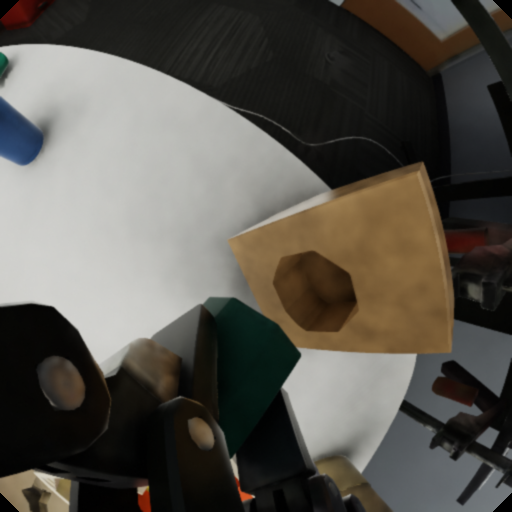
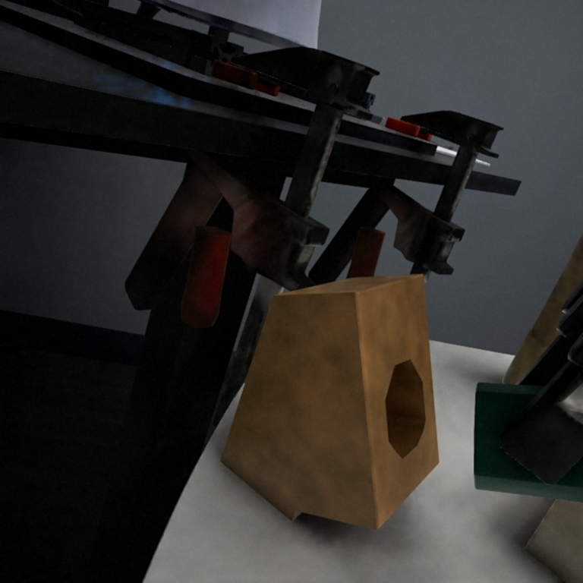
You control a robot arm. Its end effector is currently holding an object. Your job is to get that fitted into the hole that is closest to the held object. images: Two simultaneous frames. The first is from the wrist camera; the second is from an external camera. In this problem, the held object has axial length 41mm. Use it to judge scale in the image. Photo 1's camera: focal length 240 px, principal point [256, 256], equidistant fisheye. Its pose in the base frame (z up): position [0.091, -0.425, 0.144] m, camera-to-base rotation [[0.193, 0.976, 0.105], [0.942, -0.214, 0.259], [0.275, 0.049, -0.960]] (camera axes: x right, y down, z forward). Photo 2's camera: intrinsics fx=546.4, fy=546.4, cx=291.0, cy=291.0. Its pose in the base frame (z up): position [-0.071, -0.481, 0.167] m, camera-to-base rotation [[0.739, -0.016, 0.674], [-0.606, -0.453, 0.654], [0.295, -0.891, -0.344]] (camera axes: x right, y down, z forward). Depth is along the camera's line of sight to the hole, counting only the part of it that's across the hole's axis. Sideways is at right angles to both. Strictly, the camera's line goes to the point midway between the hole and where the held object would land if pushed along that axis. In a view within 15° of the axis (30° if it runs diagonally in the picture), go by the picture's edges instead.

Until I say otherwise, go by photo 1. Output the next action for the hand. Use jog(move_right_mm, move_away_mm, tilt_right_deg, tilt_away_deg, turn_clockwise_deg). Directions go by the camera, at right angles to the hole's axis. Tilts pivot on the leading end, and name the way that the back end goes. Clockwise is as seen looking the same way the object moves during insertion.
jog(6.3, -4.3, -10, -11, 0)
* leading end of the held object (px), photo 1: [255, 332]
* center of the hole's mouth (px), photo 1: [312, 297]
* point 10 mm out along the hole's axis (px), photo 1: [300, 310]
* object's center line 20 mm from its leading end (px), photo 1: [221, 376]
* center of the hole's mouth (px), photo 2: [407, 407]
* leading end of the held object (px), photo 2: [474, 433]
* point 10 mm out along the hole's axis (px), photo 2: [429, 409]
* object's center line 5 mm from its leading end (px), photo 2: [488, 434]
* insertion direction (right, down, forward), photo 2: [-0.81, 0.04, 0.58]
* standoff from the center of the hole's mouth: 29 mm
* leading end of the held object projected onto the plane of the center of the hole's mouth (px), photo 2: [405, 425]
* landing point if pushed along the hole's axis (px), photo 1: [297, 292]
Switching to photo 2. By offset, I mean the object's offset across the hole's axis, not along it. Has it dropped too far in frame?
Yes
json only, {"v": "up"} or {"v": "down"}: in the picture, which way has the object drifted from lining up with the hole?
{"v": "down"}
